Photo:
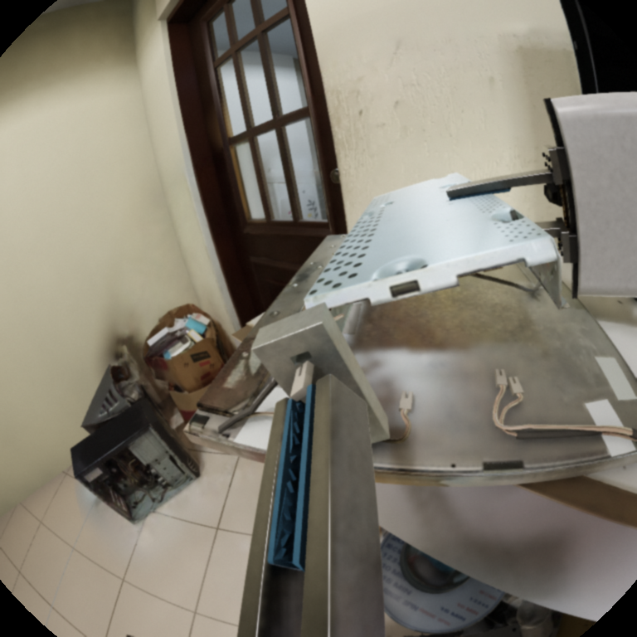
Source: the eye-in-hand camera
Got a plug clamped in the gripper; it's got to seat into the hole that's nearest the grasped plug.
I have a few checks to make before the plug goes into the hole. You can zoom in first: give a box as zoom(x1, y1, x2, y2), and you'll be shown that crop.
zoom(270, 320, 370, 420)
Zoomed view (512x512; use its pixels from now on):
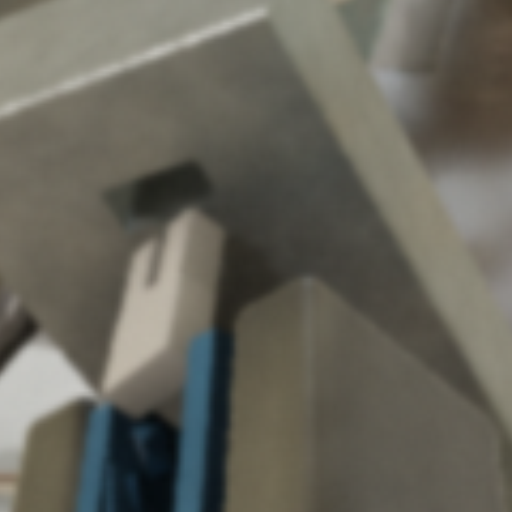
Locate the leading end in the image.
(179, 242)
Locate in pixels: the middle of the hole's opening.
(160, 197)
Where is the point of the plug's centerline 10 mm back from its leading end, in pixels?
(159, 348)
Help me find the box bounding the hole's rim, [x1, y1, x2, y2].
[97, 158, 224, 234]
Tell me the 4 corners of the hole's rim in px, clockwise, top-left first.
(97, 192), (195, 158), (224, 202), (127, 234)
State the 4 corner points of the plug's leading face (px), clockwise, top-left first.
(132, 253), (190, 205), (227, 231), (168, 278)
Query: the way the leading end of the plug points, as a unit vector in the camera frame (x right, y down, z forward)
[0.09, -0.53, 0.85]
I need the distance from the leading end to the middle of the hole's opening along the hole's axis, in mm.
2 mm
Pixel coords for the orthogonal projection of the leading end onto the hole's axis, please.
(157, 217)
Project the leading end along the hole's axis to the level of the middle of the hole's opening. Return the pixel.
(182, 222)
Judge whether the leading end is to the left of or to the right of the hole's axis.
Right
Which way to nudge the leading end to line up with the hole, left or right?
Left
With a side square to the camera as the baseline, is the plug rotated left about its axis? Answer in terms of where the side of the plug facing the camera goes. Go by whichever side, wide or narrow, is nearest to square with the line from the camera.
No
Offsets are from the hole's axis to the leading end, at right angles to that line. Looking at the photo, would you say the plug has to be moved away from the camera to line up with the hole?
No
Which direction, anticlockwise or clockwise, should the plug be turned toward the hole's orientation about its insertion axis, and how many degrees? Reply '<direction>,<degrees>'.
clockwise,22
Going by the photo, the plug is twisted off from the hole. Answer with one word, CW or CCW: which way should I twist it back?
CW
